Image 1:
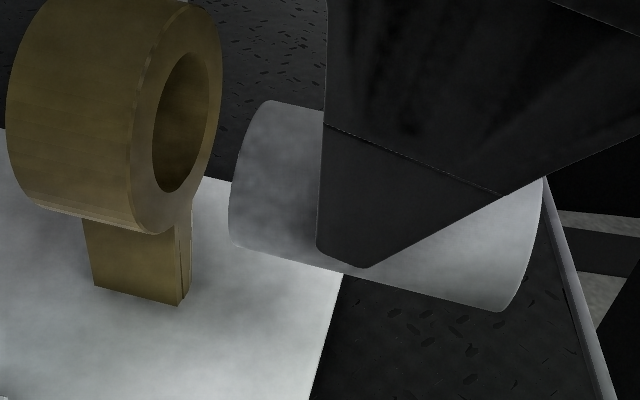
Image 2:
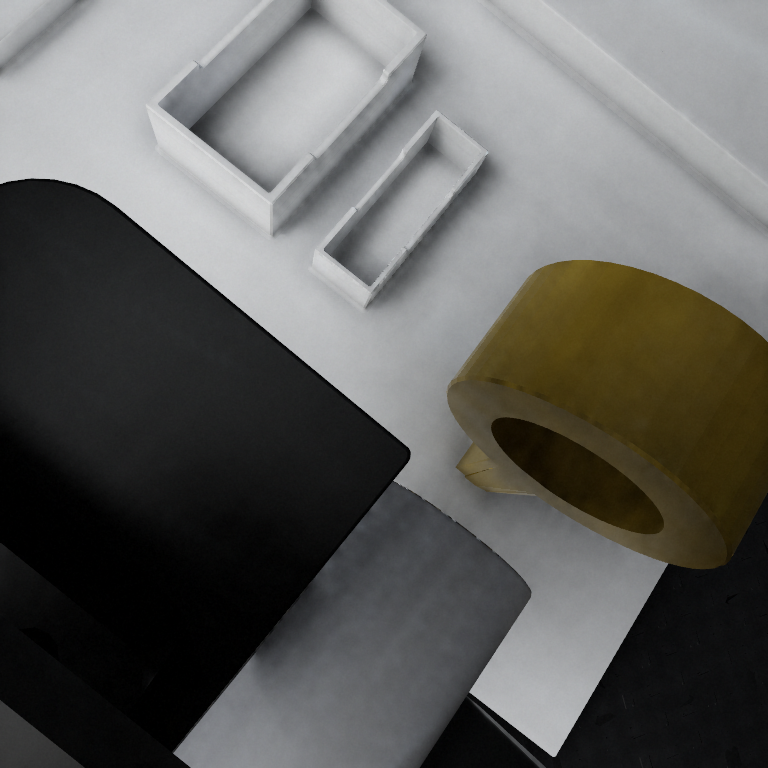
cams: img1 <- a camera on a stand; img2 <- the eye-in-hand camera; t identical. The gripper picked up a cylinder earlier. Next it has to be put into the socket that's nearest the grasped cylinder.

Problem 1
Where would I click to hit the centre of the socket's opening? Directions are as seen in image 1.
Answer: (183, 123)
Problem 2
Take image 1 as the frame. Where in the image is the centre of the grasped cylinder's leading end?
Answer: (251, 172)
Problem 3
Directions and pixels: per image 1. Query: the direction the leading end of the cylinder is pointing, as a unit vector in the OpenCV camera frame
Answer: [-0.97, -0.23, 0.11]
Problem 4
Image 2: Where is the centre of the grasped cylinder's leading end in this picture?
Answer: (452, 531)
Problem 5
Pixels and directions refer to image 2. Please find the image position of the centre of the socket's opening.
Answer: (571, 476)
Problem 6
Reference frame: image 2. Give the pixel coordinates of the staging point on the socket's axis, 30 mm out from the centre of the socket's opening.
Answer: (478, 619)
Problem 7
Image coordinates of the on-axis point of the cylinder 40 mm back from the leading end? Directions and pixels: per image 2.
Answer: (305, 738)
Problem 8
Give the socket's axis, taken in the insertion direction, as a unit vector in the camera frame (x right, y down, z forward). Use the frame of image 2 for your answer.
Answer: [0.59, -0.77, 0.24]
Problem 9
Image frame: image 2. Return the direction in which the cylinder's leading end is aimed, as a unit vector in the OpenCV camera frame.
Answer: [0.60, -0.76, 0.24]
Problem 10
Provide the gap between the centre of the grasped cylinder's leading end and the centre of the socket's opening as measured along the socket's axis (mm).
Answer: 20.8 mm
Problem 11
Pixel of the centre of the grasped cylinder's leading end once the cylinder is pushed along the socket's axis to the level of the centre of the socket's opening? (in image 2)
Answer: (517, 436)
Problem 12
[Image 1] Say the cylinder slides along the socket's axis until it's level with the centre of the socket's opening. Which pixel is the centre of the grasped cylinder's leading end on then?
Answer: (162, 152)
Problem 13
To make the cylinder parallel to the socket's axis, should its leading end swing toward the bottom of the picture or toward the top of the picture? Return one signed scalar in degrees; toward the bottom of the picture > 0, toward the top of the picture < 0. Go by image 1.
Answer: 0
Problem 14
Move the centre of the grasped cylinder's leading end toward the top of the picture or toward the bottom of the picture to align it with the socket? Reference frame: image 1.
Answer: up
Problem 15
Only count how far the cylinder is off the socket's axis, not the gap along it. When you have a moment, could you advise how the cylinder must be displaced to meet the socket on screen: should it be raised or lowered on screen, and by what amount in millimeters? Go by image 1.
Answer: Raised, 7.6 mm
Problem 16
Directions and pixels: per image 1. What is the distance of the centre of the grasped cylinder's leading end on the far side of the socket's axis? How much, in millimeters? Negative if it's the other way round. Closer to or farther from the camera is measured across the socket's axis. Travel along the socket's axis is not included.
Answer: -9.0
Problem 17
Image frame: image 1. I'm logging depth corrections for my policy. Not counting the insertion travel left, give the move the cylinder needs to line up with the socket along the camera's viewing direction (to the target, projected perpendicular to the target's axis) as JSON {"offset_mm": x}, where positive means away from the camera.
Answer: {"offset_mm": 9.0}
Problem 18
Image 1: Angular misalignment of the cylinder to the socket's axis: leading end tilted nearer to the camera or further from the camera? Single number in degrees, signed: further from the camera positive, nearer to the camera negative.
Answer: 1
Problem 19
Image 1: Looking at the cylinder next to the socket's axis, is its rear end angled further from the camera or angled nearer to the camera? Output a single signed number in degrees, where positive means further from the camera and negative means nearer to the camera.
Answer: -1
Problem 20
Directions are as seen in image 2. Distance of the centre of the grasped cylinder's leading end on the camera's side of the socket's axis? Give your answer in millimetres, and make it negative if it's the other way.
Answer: 2.4
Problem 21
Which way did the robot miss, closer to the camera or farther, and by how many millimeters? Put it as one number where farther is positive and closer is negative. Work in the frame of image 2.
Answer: -2.4 mm
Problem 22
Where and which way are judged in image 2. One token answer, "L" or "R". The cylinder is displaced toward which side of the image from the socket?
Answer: L
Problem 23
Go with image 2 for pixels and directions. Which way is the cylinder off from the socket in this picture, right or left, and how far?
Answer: Left, 11.6 mm
